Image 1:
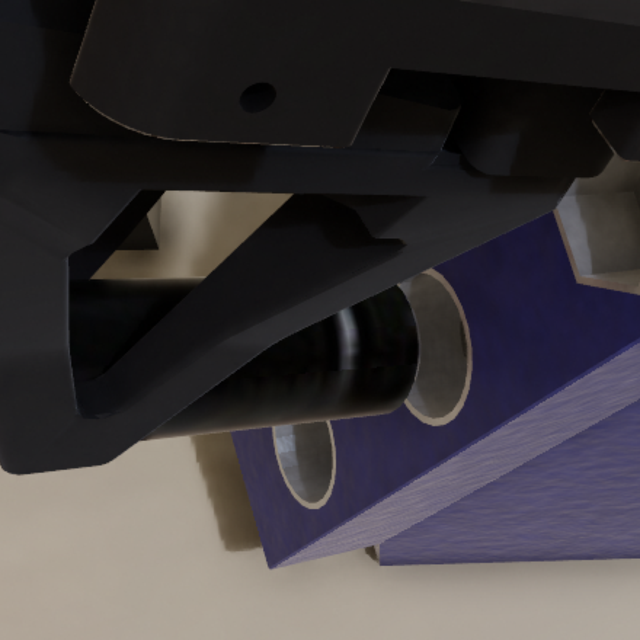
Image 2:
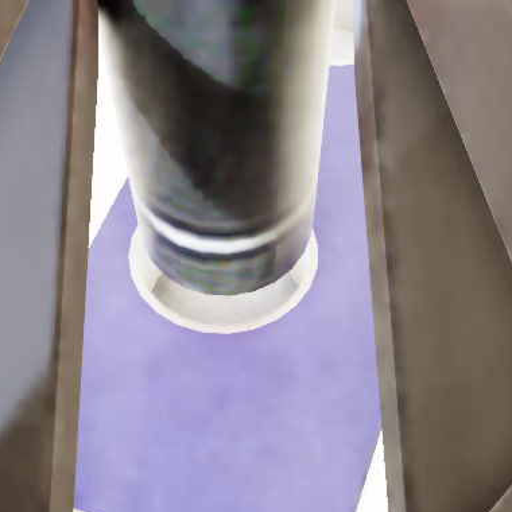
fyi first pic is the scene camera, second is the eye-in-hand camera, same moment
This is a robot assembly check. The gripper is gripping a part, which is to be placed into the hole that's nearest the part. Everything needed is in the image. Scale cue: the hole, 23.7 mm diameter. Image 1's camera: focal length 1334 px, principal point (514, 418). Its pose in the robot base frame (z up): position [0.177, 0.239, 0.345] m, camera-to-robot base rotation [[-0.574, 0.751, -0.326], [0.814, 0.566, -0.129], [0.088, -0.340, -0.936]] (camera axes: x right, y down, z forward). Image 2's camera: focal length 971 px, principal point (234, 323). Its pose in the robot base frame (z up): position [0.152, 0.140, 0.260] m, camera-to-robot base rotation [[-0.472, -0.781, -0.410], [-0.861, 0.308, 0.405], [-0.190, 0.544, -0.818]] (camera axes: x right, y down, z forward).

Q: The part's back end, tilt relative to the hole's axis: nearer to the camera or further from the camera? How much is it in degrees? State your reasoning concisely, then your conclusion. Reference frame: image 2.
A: Leading end at (225, 225)
30 mm back along its center line: (217, 73)
If it were straight, that would be at (220, 50)
The difference has a component of 21.0 px nearer to the camera
At about 6.85 px/mm, that's 21.0 / 6.85 = 3.1 mm
Its back end leans asin(3.1 / 30) = 6° that way, so its leading end points further from the camera
Answer: 6° nearer
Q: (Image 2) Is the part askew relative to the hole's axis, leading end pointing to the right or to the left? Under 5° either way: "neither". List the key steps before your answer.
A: Leading end at (225, 225)
30 mm back along its center line: (217, 73)
If it were straight, that would be at (220, 50)
The difference has a component of 3.6 px to the left
At about 9.63 px/mm, that's 3.6 / 9.63 = 0.4 mm
Its back end leans asin(0.4 / 30) = 1° that way, so its leading end points to the right
Answer: neither
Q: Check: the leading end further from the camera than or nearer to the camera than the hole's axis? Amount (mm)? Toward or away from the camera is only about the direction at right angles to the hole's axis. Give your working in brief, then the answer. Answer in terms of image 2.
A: Image 2: leading end at (225, 225), hole at (223, 252)
Image 1: leading end at (385, 343), hole at (426, 346)
Let g be the gap along the axis, d the offset away from image 2's camera, and s the offset to the right in image 2
s ≈ 0.5 mm
In image 2 it looks 3.5 mm out along the axis: 0.58 g + 0.81 d = 3.5
In image 1 it looks 6.4 mm out along the axis: 0.85 g + 0.41 d + 0.33 s = 6.4
Solving: g = 8.0 mm, d = -1.4 mm
Answer: 1.4 mm nearer
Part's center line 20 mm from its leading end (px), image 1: (274, 351)
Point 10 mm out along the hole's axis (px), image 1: (373, 353)
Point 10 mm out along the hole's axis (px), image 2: (221, 207)
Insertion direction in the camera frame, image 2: [0.01, 0.52, 0.85]
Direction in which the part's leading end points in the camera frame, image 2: [0.02, 0.43, 0.90]
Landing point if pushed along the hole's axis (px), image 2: (227, 261)
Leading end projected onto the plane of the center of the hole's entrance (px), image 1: (428, 337)
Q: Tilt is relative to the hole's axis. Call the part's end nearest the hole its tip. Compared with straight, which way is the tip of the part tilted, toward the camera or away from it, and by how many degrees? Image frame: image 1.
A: Away from the camera, 5°
